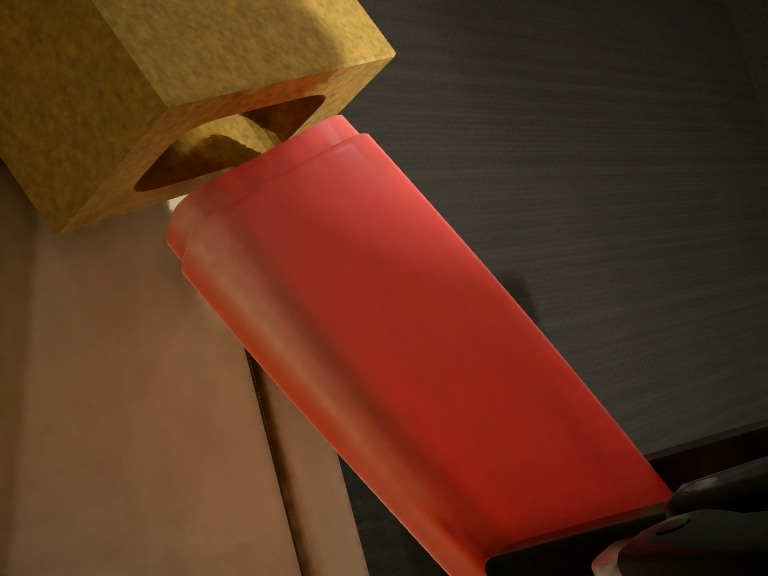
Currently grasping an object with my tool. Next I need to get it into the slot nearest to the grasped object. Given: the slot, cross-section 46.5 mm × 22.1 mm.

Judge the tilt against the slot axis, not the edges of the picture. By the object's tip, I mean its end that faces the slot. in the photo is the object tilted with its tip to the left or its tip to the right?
left
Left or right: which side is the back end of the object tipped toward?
Right
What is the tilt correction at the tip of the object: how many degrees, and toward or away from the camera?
7° toward the camera
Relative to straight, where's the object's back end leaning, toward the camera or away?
It's leaning toward the camera.
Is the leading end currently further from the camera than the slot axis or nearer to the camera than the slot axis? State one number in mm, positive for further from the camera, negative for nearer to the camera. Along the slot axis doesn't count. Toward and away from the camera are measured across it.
+2.1
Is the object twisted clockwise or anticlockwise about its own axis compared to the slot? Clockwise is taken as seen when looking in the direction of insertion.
anticlockwise
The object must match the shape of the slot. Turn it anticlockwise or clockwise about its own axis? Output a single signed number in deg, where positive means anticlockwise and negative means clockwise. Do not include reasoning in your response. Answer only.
-25
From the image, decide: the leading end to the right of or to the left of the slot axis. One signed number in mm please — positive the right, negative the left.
-0.7
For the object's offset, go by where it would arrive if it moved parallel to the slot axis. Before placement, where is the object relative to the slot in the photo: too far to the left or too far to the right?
It's too far to the left.
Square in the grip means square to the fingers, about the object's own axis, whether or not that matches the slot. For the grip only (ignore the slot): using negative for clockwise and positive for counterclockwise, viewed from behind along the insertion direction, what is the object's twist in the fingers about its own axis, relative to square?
19°
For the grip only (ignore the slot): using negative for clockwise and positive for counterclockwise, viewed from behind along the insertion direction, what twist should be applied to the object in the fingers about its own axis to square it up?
-19°
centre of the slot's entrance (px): (234, 141)
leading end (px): (256, 177)
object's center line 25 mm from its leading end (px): (338, 272)
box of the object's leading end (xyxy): [167, 114, 341, 243]
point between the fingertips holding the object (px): (584, 560)
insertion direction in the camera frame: [-0.58, -0.81, 0.12]
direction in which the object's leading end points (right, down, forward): [-0.64, -0.73, 0.24]
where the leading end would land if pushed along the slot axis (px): (233, 146)
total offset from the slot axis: 2.2 mm
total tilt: 9 degrees
